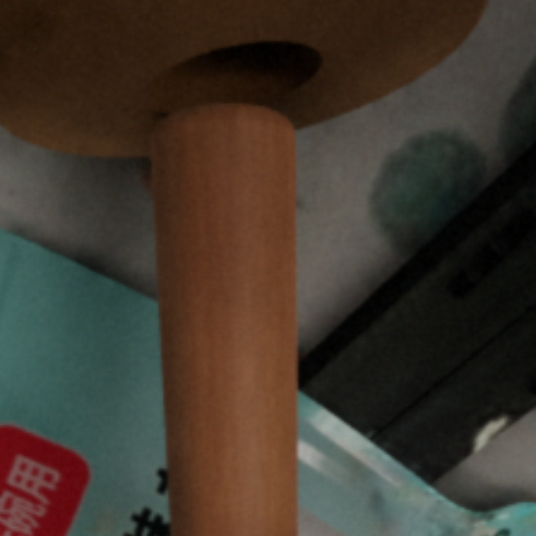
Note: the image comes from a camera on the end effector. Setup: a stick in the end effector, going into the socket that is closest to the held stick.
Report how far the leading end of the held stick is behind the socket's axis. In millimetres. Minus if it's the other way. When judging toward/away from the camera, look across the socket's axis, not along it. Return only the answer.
9.8
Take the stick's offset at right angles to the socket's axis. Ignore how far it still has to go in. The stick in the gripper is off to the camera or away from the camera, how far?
Away from the camera, 9.8 mm.
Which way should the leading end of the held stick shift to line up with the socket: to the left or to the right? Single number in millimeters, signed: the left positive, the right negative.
-2.6
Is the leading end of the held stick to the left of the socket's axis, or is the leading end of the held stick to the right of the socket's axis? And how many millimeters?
left, 2.6 mm
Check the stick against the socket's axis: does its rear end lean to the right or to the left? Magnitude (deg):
left, 7.5 deg
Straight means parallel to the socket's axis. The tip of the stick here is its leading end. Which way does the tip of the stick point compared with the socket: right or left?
Right
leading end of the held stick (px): (222, 123)
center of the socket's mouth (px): (231, 82)
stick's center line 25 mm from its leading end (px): (226, 275)
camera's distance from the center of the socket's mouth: 13.6 cm
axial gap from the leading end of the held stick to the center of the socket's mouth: 2.9 mm
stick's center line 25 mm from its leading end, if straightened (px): (244, 273)
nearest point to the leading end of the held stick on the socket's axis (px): (234, 102)
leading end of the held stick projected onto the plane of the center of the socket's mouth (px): (219, 105)
